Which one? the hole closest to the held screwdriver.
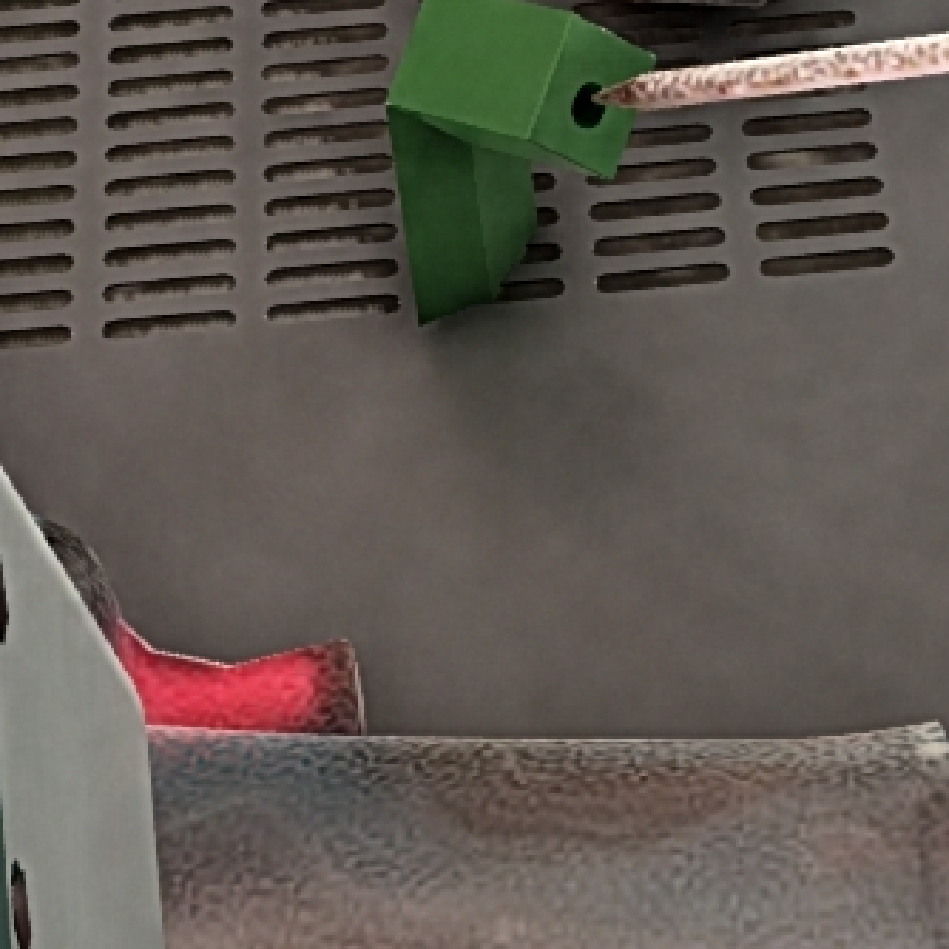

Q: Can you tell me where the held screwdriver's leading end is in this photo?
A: (594, 98)
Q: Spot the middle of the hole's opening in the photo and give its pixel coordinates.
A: (589, 106)
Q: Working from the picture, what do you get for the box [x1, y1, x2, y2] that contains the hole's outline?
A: [572, 82, 606, 129]
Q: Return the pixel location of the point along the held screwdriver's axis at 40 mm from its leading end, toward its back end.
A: (841, 66)
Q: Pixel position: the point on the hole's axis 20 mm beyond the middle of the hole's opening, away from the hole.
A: (697, 133)
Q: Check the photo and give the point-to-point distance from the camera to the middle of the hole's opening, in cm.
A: 53.4 cm
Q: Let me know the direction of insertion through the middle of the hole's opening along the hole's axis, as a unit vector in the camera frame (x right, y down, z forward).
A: [-0.70, -0.18, 0.69]
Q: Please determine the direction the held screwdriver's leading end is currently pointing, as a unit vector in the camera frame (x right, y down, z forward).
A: [-0.77, 0.09, 0.63]
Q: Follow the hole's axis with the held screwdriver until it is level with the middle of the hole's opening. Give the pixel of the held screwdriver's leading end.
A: (583, 96)
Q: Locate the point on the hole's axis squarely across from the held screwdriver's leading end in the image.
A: (599, 108)
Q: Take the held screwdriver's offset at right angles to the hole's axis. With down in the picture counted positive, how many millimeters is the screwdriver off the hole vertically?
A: -1 mm
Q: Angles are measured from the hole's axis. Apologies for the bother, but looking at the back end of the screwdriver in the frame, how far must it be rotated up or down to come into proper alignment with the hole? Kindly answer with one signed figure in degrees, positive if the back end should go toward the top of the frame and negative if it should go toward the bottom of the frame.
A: -16°
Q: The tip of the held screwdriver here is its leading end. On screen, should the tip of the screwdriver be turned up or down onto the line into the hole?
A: up
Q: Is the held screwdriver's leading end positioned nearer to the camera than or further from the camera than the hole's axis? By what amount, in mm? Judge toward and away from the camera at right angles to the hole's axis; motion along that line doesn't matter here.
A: Nearer, 1 mm
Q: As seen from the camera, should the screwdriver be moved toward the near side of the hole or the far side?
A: far
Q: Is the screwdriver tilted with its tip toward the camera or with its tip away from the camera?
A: It's tilted 3° with its tip toward the camera.
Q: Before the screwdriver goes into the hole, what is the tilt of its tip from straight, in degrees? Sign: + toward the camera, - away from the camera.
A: +3°
